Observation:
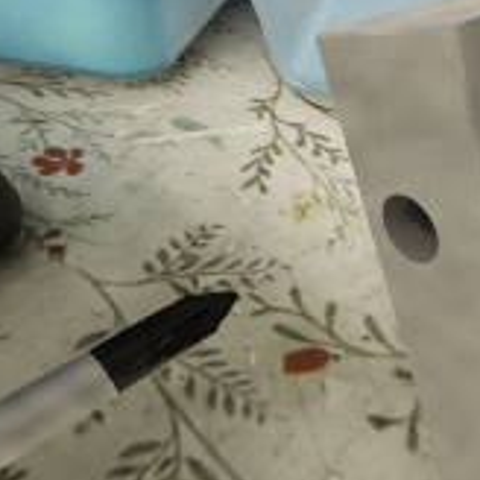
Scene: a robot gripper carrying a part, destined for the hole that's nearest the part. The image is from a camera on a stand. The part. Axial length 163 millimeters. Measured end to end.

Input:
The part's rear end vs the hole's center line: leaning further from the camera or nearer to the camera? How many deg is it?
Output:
Further, 0.6°

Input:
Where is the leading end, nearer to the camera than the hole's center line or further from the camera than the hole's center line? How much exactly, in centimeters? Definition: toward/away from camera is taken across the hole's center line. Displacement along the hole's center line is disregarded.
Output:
Further, 0.16 cm

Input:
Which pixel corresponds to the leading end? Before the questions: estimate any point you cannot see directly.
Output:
[236, 294]

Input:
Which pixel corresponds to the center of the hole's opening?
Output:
[409, 229]

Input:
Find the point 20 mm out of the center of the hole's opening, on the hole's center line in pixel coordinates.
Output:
[290, 307]

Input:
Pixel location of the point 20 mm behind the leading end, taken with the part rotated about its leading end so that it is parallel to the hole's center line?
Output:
[41, 409]

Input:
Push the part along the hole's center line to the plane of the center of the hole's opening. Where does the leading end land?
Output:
[386, 205]
